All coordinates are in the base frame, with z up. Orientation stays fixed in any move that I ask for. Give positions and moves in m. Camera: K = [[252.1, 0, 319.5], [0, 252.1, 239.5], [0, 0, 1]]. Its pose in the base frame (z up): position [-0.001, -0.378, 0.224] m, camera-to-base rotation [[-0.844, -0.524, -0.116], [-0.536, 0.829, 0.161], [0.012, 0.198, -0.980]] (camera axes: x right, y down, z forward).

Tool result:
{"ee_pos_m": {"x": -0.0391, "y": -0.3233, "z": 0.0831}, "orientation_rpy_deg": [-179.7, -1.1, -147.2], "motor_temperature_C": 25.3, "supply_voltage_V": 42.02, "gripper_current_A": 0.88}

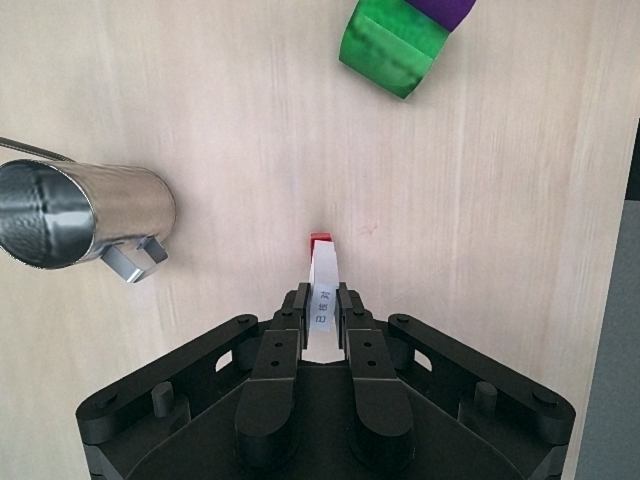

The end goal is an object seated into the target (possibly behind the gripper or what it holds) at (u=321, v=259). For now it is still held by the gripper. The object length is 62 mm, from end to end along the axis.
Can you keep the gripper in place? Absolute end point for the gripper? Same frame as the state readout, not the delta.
{"x": -0.0391, "y": -0.3233, "z": 0.0831}
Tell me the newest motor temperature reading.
25.3 C
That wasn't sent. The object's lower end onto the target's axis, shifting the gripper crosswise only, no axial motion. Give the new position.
{"x": -0.0396, "y": -0.3231, "z": 0.0831}
